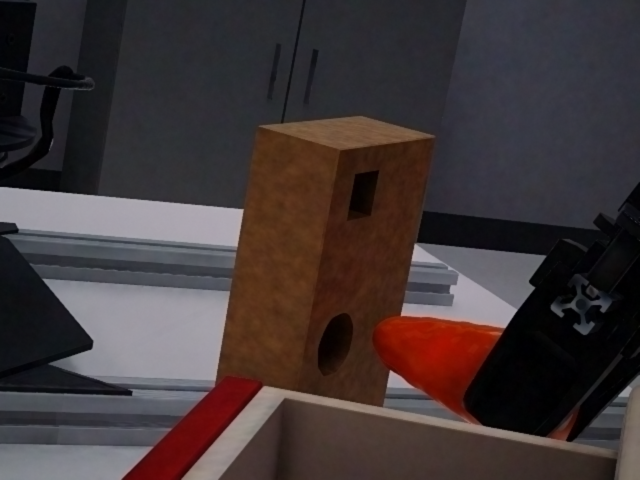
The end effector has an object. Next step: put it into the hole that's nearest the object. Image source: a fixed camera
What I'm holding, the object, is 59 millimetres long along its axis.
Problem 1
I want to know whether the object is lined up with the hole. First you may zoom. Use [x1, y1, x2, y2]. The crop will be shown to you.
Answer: [260, 220, 500, 460]
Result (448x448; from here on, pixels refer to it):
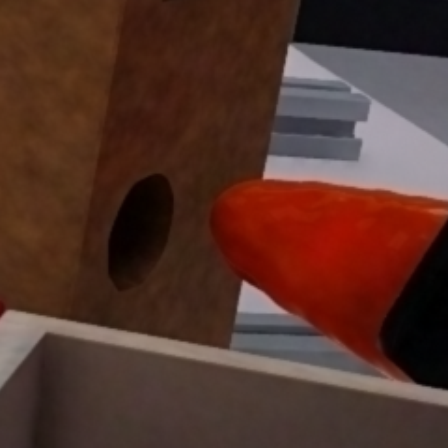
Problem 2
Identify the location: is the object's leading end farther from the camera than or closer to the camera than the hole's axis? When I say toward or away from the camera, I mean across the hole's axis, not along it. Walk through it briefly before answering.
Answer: Leading end at (215, 210), hole at (141, 231)
Gap along the axis ≈ 8.1 mm
Pushed straight in, it lands at (169, 194)
Its miss has a component of 14.6 px farther from the camera
Scale that way ≈ 2.92 px/mm
Offset = 14.6 / 2.92 = 5.0 mm
Answer: Farther
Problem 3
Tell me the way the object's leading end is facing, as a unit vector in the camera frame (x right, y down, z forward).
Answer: [-0.84, -0.29, 0.46]
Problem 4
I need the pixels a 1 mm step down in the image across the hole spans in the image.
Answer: 6.6
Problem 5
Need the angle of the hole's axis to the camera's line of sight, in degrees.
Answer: 63
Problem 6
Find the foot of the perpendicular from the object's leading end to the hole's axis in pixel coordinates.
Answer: (187, 247)
